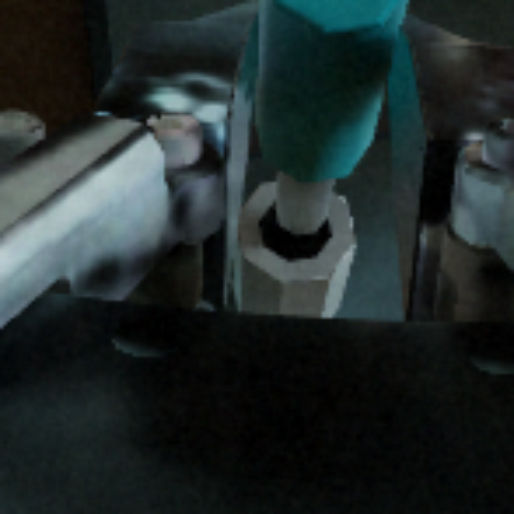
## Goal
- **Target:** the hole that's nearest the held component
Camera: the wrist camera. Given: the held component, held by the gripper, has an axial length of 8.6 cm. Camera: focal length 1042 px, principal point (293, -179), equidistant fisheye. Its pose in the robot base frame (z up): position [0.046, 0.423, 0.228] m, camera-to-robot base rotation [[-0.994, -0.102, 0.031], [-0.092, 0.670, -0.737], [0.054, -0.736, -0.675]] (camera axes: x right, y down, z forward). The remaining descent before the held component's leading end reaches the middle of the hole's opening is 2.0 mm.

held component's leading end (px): (299, 222)
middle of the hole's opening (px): (295, 228)
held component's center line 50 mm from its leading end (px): (317, 105)
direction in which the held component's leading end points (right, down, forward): [-0.05, 0.68, 0.74]
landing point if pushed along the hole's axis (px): (298, 227)

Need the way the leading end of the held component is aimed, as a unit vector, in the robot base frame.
[0.00, -0.09, -1.00]

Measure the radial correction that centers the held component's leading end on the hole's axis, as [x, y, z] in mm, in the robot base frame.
[0.6, 0.4, 0.0]

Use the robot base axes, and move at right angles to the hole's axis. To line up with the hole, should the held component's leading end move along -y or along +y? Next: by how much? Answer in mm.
+y, 0.4 mm

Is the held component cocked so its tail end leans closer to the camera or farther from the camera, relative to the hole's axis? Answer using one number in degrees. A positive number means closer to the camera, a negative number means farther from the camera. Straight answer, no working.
5

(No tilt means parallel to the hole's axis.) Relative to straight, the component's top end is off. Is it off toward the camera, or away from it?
toward
